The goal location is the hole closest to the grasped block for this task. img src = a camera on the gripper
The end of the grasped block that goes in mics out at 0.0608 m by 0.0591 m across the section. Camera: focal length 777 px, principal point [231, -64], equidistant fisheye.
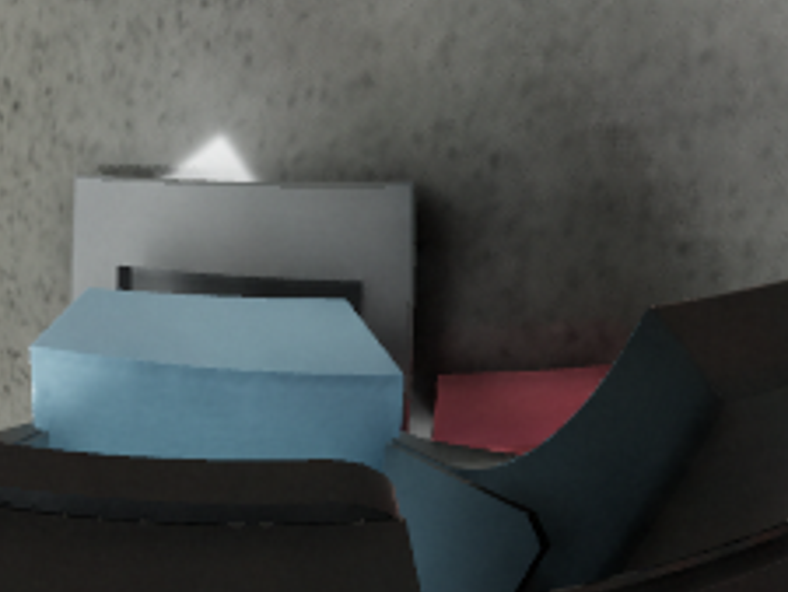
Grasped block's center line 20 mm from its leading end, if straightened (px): [184, 437]
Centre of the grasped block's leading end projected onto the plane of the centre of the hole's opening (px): [234, 390]
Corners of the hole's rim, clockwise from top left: [117, 265], [363, 278], [354, 509], [116, 480]
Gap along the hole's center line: 19.3 mm
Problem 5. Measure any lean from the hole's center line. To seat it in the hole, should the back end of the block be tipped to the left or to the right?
left
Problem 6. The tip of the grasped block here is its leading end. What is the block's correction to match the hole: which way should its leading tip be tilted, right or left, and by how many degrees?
Right, 16 degrees
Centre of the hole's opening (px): [232, 391]
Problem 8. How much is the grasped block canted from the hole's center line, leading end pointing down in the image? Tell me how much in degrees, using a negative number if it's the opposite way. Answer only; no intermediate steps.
-1
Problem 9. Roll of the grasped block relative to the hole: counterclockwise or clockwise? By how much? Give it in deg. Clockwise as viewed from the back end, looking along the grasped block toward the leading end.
1 degree clockwise
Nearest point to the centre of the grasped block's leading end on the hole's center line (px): [210, 412]
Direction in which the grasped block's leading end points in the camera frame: [-0.01, 0.27, 0.96]
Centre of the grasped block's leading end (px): [212, 411]
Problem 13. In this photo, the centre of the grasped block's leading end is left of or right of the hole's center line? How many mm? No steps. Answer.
0.5 mm right
